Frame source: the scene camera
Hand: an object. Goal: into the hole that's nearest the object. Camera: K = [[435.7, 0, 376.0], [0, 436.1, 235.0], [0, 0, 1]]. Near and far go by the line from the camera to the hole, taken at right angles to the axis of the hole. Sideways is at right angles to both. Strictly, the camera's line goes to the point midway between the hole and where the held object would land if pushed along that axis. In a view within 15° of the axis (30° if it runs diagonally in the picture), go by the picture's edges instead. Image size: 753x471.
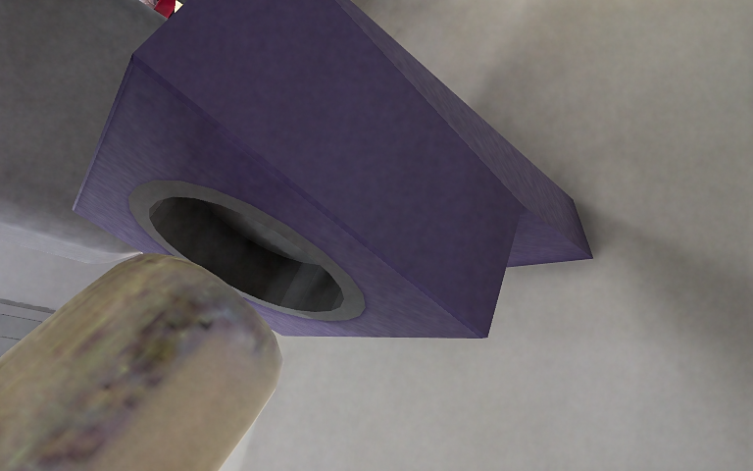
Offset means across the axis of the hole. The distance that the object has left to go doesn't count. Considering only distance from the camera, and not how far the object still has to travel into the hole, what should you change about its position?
Move it closer to the camera

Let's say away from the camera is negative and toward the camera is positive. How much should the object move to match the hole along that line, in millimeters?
+3 mm

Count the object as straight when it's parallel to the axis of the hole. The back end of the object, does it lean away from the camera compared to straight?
No

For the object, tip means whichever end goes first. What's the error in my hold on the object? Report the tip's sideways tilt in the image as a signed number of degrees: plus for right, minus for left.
12°

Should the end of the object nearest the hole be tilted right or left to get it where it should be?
left

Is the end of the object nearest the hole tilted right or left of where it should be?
right
